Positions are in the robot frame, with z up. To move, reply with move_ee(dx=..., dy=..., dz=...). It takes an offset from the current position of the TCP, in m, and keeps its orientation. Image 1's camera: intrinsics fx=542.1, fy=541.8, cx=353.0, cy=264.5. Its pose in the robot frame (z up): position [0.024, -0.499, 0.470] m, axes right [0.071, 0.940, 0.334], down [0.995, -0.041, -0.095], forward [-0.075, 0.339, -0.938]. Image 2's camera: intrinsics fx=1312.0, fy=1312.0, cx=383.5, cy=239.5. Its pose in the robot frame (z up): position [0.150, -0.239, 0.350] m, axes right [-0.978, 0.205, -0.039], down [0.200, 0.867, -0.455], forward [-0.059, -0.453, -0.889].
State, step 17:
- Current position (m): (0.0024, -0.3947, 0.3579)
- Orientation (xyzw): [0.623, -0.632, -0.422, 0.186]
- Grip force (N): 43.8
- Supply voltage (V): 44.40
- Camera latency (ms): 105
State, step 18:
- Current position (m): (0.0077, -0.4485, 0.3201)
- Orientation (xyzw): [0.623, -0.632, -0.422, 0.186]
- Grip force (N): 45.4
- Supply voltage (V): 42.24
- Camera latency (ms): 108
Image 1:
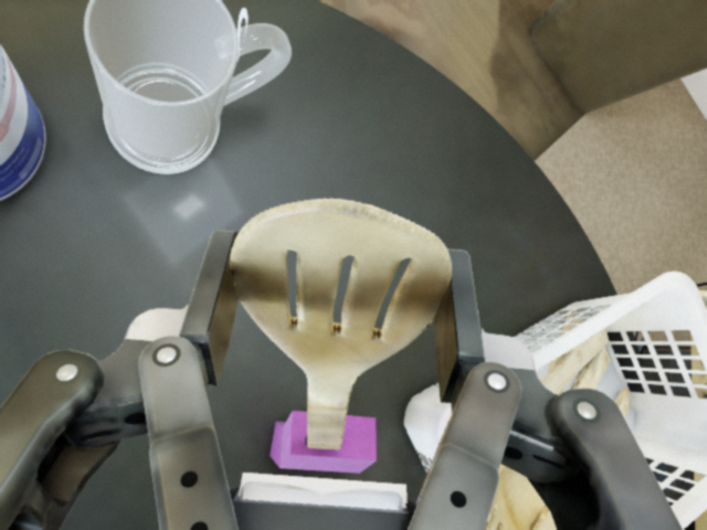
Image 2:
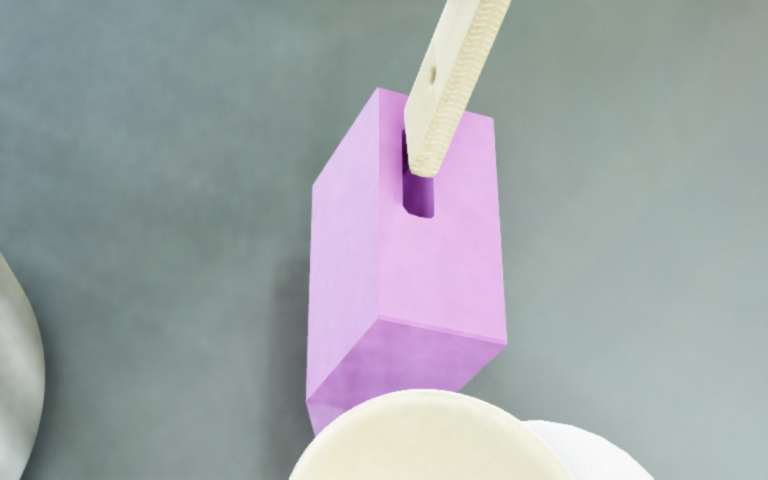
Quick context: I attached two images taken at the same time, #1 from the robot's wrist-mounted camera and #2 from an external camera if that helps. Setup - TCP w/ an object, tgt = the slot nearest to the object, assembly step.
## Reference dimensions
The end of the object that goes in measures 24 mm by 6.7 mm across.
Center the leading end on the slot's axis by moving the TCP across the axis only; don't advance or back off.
move_ee(dx=-0.0034, dy=0.0012, dz=-0.0016)
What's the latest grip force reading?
45.4 N
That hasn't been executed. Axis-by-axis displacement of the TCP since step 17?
(0.0053, -0.0538, -0.0378)
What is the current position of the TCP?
(0.0077, -0.4485, 0.3201)
